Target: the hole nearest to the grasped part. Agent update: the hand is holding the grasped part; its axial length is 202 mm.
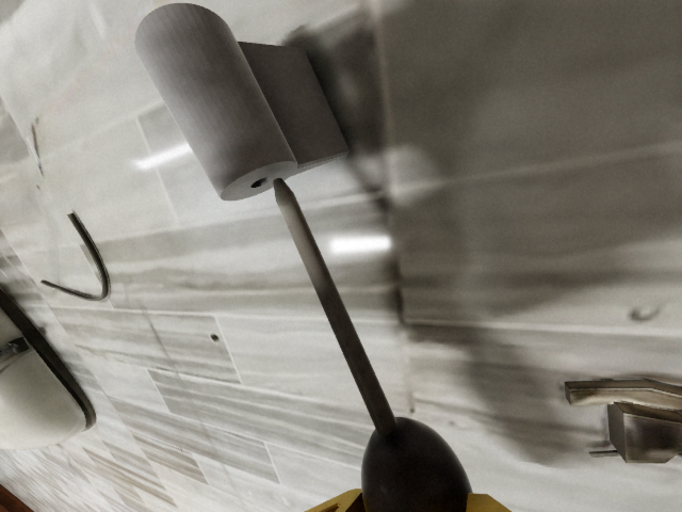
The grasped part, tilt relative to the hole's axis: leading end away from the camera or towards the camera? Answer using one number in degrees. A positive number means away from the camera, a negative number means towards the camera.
+15

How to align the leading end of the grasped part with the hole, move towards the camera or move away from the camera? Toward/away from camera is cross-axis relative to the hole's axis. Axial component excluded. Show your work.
Leading end at (277, 180), hole at (261, 182)
Gap along the axis ≈ 2.9 mm
Pushed straight in, it lands at (273, 172)
Its miss has a component of 4.1 px towards the camera
Scale that way ≈ 0.89 px/mm
Offset = 4.1 / 0.89 = 4.6 mm
Answer: Away

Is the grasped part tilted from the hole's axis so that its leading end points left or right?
Right

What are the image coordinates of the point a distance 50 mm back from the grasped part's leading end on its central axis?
(341, 325)

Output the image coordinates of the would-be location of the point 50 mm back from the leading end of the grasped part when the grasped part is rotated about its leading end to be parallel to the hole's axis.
(345, 310)

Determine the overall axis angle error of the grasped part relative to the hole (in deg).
16°
